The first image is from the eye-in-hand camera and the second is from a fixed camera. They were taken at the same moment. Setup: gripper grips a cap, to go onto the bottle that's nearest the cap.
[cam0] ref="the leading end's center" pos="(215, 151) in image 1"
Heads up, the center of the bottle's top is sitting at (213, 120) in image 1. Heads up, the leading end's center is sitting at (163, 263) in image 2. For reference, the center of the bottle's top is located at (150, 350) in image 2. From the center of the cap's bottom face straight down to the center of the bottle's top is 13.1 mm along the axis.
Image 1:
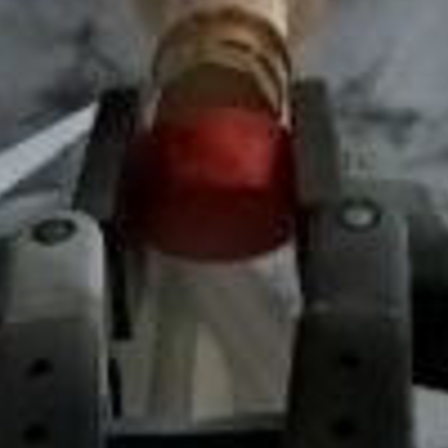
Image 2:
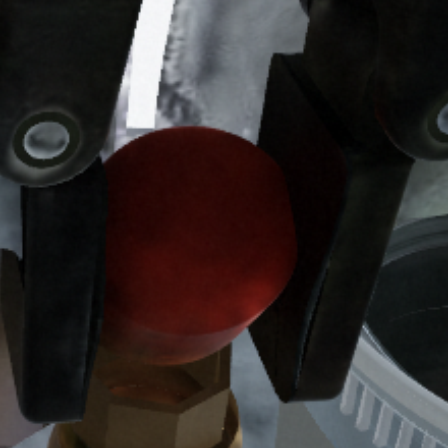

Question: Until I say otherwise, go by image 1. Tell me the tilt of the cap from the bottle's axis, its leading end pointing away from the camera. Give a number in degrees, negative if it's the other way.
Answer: -31

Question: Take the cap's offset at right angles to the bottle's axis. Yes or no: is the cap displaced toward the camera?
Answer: Yes

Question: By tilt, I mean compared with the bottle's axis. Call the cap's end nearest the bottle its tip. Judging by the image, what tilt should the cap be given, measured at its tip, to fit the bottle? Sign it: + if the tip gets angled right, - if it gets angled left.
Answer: 2°

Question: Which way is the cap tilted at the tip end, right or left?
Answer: Left

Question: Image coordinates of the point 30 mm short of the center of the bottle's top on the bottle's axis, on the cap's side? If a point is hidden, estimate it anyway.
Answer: (206, 213)

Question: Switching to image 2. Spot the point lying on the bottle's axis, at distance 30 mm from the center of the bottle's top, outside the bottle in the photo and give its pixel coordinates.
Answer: (173, 152)

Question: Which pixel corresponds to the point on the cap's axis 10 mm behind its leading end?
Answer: (180, 234)

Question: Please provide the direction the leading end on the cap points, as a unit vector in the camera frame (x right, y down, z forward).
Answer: [-0.05, 0.46, 0.89]

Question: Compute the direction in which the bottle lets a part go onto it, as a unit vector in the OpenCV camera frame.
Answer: [-0.01, 0.85, 0.52]

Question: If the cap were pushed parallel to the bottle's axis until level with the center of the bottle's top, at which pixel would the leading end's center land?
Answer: (153, 344)

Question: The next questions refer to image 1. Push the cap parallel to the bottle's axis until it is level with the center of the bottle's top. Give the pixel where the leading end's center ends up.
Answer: (217, 114)
